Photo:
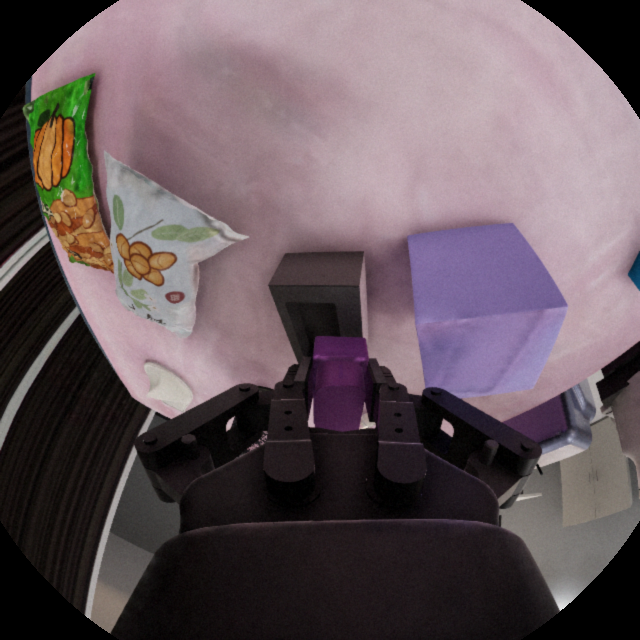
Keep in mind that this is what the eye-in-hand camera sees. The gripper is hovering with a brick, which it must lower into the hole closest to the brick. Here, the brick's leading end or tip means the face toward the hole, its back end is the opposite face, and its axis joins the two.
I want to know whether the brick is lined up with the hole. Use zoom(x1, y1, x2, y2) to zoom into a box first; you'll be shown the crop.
zoom(220, 240, 450, 470)
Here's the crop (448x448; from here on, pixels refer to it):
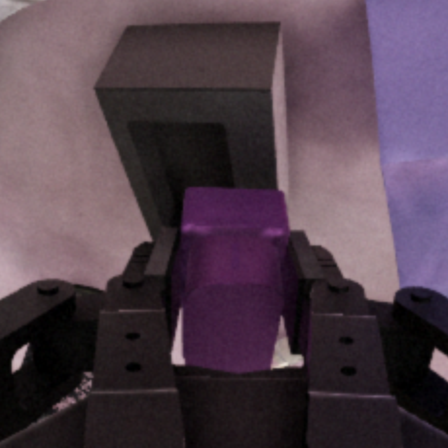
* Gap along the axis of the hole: 20.6 mm

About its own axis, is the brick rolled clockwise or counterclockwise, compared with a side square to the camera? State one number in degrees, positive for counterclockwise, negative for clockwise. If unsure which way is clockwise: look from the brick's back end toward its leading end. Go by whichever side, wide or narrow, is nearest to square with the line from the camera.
-3
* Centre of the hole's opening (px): (191, 189)
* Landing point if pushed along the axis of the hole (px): (239, 215)
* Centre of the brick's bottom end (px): (229, 264)
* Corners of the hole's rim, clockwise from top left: (125, 120), (224, 123), (243, 243), (166, 237)

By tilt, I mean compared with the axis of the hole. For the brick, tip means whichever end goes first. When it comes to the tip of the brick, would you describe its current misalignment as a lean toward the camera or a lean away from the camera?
Away
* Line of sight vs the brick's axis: 44°

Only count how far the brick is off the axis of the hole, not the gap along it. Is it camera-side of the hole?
No.
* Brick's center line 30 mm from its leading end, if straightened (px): (213, 347)

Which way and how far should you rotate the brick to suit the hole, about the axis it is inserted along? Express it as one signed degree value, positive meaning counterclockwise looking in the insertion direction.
+8°

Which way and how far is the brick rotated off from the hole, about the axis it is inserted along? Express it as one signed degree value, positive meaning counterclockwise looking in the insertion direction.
-8°

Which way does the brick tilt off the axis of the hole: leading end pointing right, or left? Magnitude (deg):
Left, 6°

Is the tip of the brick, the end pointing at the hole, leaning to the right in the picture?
No
